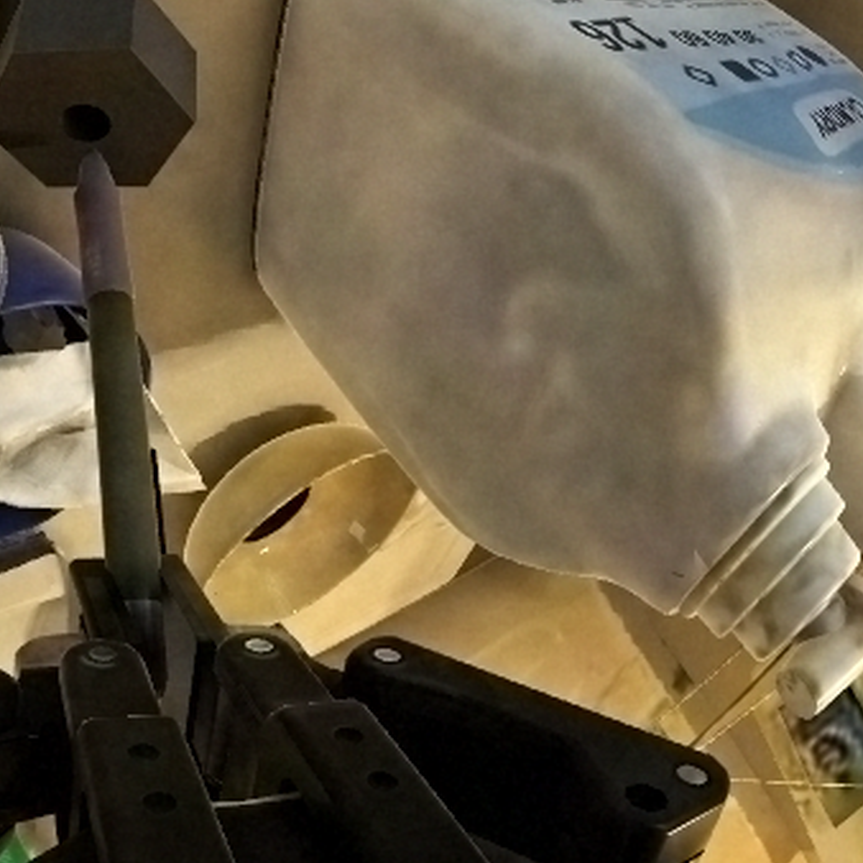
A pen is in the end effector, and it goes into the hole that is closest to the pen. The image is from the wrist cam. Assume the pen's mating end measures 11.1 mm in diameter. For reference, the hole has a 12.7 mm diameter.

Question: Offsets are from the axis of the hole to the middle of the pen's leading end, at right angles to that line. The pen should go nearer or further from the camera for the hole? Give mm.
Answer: Nearer, 3.5 mm.
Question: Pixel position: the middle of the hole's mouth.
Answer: [85, 123]
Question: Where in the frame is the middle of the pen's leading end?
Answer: [91, 151]
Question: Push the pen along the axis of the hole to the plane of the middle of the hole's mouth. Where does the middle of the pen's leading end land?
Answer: [93, 134]
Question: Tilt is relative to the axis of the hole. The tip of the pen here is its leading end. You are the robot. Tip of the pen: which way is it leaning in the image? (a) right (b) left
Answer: b
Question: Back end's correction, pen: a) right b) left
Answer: b
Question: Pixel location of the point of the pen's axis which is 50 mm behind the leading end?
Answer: [110, 312]
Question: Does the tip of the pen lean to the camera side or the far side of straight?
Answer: It leans to the far side, by 3°.
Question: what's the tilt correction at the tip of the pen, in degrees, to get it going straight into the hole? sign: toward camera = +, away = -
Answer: +3°
